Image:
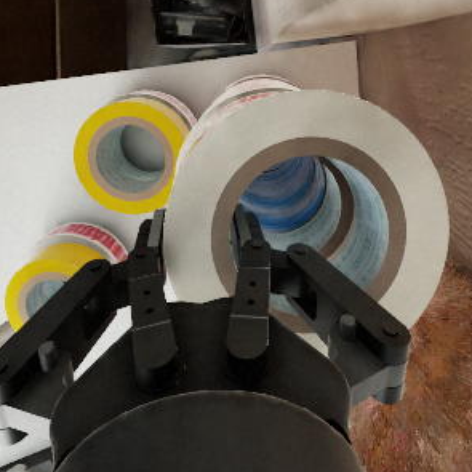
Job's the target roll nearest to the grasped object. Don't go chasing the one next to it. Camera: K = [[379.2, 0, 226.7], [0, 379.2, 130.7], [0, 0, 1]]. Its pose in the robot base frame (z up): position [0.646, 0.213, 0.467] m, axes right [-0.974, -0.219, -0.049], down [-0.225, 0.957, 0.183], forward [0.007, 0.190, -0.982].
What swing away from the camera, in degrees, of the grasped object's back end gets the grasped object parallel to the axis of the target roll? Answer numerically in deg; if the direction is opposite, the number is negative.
6
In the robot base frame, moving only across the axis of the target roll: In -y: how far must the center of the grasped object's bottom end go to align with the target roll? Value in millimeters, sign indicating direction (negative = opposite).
-5
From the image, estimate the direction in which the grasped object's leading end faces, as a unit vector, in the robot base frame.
[0.09, 0.16, -0.98]
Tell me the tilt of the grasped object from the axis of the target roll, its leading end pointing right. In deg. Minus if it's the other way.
-9
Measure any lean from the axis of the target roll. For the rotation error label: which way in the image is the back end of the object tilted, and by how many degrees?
Right, 9°
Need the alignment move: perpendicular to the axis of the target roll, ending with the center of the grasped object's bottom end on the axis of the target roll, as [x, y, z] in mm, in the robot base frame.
[3.7, 4.8, 0.0]
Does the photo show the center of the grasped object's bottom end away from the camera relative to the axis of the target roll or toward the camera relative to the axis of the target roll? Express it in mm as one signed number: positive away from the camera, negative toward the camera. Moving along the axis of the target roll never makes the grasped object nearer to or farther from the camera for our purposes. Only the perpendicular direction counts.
-3
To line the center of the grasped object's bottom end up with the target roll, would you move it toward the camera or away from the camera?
Away
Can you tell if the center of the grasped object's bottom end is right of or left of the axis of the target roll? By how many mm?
Right, 6 mm
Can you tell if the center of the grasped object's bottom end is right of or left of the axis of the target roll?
Right
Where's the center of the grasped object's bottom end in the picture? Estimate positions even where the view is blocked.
(290, 213)
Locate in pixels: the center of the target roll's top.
(278, 206)
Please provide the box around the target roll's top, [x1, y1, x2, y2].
[171, 97, 390, 304]
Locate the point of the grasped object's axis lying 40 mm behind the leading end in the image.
(310, 236)
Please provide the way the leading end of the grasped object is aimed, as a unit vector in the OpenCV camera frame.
[-0.07, -0.05, 1.00]
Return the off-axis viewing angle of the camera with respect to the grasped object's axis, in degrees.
20 degrees
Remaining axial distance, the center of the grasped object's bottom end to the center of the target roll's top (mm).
Unclear from this far: probably 13 to 39 mm. A closer look would settle it.
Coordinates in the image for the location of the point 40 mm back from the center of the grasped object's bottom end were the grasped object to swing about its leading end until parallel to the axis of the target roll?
(299, 247)
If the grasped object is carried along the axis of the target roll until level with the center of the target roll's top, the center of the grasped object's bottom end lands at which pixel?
(286, 201)
